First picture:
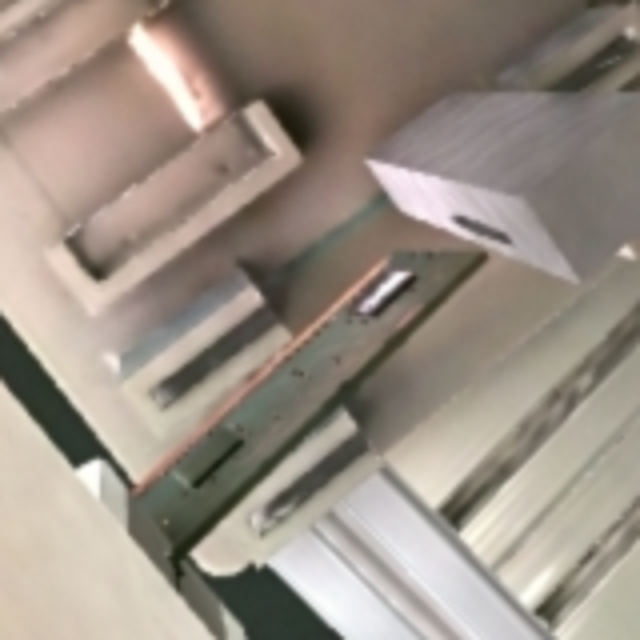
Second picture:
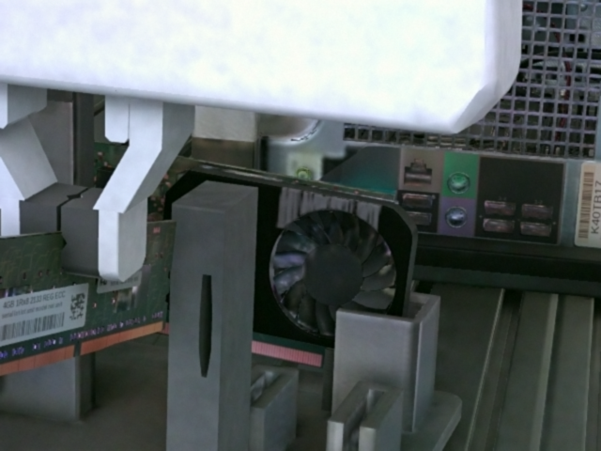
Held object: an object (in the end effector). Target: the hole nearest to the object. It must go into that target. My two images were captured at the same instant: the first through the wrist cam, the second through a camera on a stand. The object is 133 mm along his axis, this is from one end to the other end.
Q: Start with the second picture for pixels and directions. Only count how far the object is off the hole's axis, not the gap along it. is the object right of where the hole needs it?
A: no
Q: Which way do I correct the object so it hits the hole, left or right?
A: right
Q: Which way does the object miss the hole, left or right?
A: left
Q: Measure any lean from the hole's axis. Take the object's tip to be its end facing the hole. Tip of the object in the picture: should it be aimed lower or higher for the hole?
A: higher
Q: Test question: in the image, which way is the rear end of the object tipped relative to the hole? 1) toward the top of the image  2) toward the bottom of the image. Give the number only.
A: 1
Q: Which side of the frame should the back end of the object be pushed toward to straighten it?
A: Left
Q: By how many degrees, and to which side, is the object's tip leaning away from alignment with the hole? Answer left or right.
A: 2 degrees, left
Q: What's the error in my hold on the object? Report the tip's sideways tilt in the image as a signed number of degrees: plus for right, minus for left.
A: -2°
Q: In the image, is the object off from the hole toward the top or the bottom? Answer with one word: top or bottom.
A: top
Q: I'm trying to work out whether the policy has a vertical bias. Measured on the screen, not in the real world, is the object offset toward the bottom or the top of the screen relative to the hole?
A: Top
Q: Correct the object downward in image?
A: Yes
